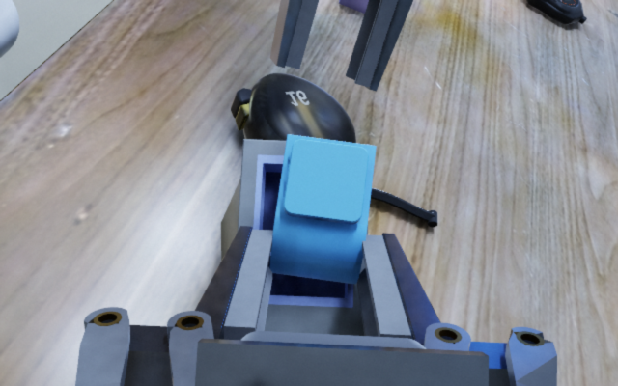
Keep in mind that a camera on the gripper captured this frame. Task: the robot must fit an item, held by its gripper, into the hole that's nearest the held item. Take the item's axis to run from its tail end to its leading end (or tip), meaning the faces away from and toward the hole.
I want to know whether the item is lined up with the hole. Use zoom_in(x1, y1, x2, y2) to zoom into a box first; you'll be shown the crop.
zoom_in(160, 90, 410, 340)
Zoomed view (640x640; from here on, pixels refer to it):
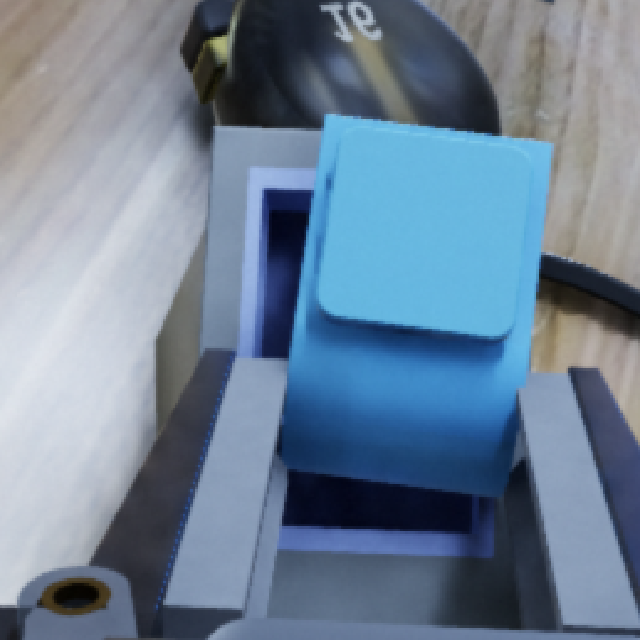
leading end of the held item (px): (412, 321)
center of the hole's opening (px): (368, 357)
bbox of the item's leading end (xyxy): [282, 154, 536, 498]
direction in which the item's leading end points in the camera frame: [-0.01, 0.22, 0.98]
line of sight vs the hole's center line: 7.4°
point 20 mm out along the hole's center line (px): (367, 337)

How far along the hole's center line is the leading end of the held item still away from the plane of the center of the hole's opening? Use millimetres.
Hard to tell when looking along the axis: about 0 to 16 mm. A side view would help.
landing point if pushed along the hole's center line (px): (412, 322)

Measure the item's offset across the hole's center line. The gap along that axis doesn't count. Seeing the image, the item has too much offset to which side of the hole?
The right

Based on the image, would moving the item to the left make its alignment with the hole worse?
No

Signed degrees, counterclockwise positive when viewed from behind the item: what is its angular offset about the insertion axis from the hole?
-5.3

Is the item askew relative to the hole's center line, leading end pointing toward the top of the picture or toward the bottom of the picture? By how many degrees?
down, 1.5°

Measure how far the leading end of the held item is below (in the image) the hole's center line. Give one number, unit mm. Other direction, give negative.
-5.1

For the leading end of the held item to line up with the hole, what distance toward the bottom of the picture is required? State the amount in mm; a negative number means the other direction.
5.1

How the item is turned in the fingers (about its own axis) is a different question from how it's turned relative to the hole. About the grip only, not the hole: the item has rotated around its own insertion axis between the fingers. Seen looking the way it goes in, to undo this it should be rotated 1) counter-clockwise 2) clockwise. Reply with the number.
1

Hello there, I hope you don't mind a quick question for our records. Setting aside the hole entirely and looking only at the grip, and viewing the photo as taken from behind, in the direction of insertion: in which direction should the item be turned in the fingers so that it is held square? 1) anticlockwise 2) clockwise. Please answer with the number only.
1
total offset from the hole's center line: 8.3 mm
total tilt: 1.5°
